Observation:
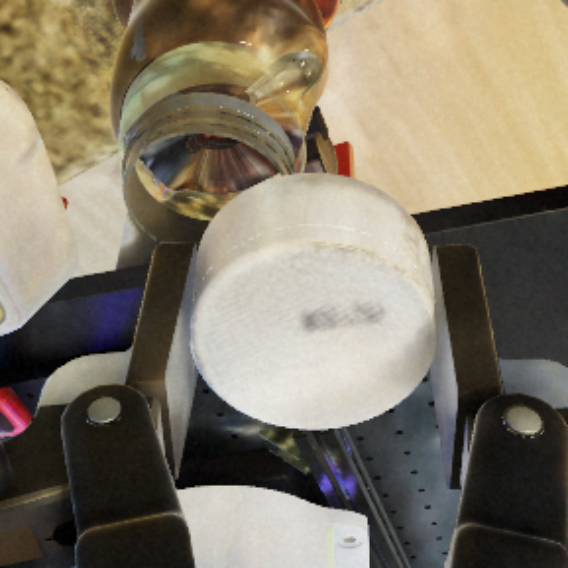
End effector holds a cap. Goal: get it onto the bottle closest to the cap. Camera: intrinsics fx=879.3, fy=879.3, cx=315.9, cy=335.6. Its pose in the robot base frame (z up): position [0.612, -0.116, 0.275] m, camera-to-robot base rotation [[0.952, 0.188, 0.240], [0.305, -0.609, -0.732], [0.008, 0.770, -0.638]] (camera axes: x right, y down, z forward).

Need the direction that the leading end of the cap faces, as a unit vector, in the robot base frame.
[0.05, -0.17, -0.98]

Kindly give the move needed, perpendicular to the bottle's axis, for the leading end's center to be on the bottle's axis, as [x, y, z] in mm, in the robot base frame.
[-18.4, -10.2, 0.0]

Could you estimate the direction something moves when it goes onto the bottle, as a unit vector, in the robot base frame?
[0.00, 0.00, -1.00]

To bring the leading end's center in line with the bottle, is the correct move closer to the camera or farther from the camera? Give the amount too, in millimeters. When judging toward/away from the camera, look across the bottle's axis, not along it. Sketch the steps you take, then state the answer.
Leading end at (313, 274), bottle at (207, 198)
Gap along the axis ≈ 24.7 mm
Pushed straight on, it lands at (312, 182)
Its miss has a component of 23.0 px closer to the camera
Scale that way ≈ 3.92 px/mm
Offset = 23.0 / 3.92 = 5.9 mm
=> Farther, 5.9 mm

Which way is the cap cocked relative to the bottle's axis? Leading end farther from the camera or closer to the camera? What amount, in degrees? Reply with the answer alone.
Farther, 10°

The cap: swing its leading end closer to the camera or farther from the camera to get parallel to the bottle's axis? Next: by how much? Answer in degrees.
Closer, 10°

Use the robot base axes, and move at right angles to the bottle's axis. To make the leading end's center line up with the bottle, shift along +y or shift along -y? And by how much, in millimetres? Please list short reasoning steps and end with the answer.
Move right ≈ -20.2 mm, along [0.98, 0.22, 0.00]
Move farther from the camera ≈ 5.9 mm, along [0.22, -0.98, 0.00]
y: -20.2 × 0.22 + 5.9 × -0.98 = -10.2 mm
=> -y, 10.2 mm

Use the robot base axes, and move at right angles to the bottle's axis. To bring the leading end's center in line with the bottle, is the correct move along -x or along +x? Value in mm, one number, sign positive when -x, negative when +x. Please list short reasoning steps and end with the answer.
Move right ≈ -20.2 mm, along [0.98, 0.22, 0.00]
Move farther from the camera ≈ 5.9 mm, along [0.22, -0.98, 0.00]
x: -20.2 × 0.98 + 5.9 × 0.22 = -18.5 mm
=> +18.5

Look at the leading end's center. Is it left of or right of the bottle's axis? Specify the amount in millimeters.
Right, 20.2 mm

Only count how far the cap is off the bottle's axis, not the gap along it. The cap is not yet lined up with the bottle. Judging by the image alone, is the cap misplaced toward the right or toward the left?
Toward the right

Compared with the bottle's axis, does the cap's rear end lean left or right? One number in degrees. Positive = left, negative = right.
+1
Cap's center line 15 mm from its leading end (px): (313, 329)
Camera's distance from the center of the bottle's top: 17.6 cm
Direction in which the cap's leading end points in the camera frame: [-0.01, -0.64, 0.77]
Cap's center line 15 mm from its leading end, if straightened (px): (313, 341)
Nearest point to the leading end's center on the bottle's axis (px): (197, 291)
